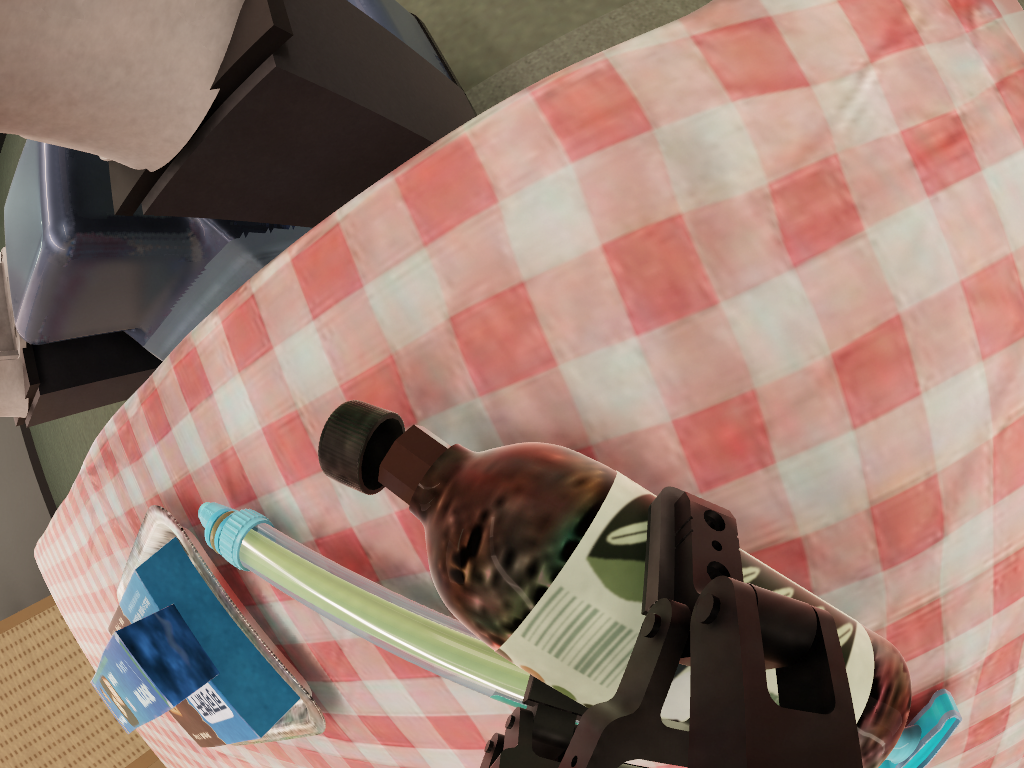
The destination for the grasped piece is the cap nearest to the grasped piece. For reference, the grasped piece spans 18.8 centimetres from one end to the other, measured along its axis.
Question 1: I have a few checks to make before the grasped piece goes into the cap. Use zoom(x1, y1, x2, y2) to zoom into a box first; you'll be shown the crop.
zoom(220, 260, 600, 640)
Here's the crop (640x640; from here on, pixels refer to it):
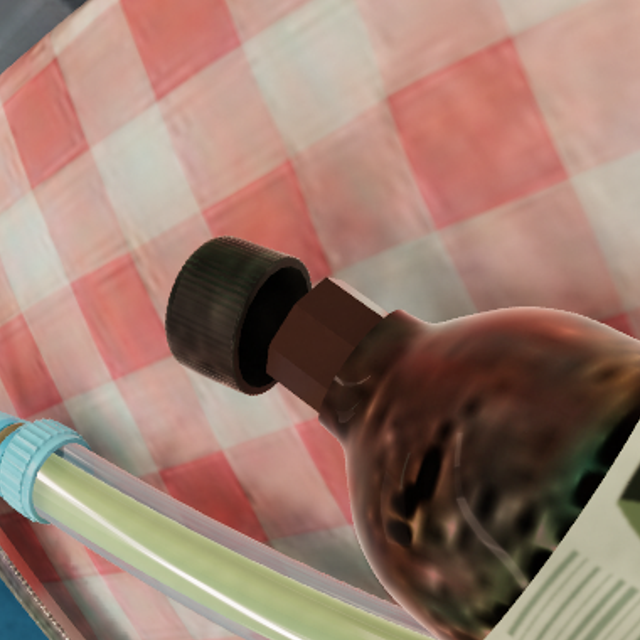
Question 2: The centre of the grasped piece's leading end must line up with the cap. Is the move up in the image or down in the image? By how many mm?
2.4 mm down
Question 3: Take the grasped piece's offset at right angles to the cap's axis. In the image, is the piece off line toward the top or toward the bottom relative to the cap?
Toward the top
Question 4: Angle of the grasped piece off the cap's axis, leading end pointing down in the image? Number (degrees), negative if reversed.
-16
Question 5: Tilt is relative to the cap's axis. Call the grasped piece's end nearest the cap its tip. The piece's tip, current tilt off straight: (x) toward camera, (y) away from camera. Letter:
x
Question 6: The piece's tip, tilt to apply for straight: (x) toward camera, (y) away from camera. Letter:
y
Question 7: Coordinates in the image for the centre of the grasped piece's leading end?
(304, 325)
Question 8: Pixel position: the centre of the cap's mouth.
(275, 327)
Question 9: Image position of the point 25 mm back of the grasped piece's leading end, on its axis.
(409, 401)
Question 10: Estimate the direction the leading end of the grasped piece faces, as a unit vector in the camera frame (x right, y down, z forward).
[-0.82, -0.52, 0.22]
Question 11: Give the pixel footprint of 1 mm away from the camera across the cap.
2.4
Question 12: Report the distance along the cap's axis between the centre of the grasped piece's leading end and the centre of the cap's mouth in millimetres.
5.7 mm
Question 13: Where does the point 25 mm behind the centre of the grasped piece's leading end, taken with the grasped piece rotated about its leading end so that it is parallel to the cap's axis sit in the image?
(422, 367)
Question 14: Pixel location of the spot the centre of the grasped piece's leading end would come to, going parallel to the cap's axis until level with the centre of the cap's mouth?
(279, 316)
